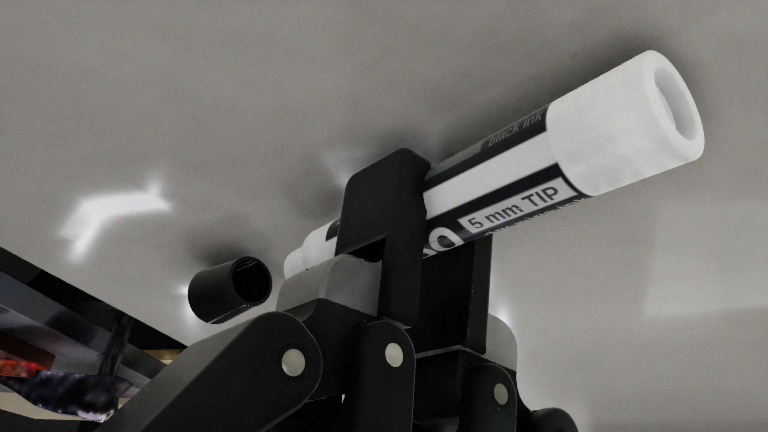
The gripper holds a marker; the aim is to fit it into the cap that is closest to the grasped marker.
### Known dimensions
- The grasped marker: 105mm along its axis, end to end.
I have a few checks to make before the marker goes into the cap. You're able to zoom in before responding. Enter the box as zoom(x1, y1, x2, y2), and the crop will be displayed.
zoom(190, 190, 350, 350)
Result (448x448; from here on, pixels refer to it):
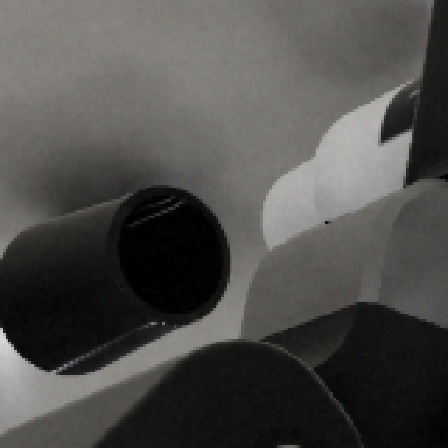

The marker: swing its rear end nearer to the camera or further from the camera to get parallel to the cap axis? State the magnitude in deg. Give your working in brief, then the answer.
If it were straight, the marker would be seen about 40° from end-on
It's seen about 37° from end-on
Its rear end leans 40 - 37 = 3° nearer to the camera, so its leading end points further from the camera
So: 3° further

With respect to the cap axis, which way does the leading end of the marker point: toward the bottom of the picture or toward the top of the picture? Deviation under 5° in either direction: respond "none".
none
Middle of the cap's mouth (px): x=172, y=254
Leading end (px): x=314, y=227
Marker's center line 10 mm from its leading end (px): x=372, y=201
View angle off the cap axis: 35°
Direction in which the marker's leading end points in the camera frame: [-0.65, 0.31, 0.70]
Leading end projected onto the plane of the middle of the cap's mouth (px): x=178, y=280
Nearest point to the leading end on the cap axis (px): x=307, y=198
